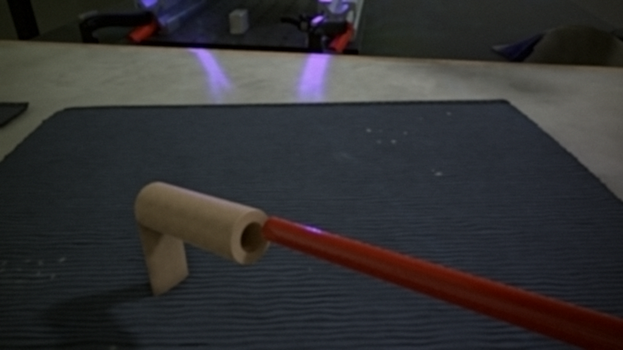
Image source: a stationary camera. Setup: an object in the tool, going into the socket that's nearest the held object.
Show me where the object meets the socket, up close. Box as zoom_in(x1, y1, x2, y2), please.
zoom_in(210, 180, 330, 300)
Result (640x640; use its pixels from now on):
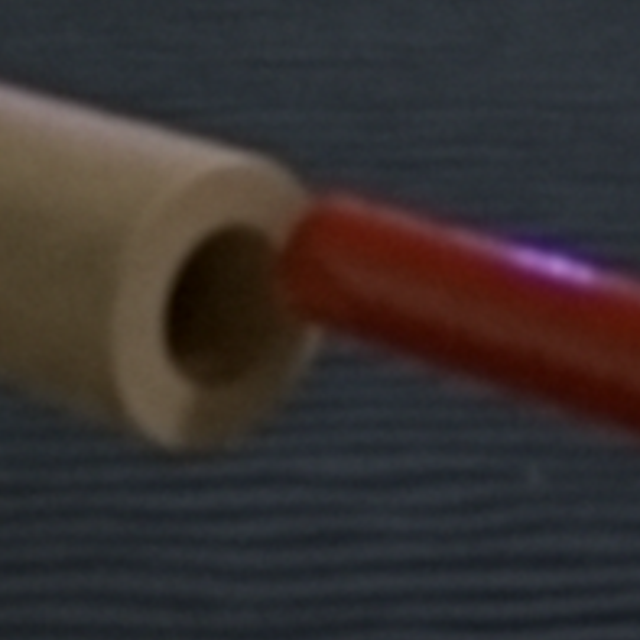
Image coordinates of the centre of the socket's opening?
(226, 306)
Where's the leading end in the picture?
(323, 261)
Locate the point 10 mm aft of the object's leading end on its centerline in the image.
(458, 304)
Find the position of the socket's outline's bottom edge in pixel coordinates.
(198, 388)
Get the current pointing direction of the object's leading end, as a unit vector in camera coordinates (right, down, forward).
[-0.77, -0.16, 0.62]
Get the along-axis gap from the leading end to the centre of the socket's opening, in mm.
3
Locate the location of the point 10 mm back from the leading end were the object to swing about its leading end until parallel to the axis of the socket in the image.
(457, 302)
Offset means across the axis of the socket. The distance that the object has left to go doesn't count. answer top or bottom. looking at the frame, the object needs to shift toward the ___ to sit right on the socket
bottom
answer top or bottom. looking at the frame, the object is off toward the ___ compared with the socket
top
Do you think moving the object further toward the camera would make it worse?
No
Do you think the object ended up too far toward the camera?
No
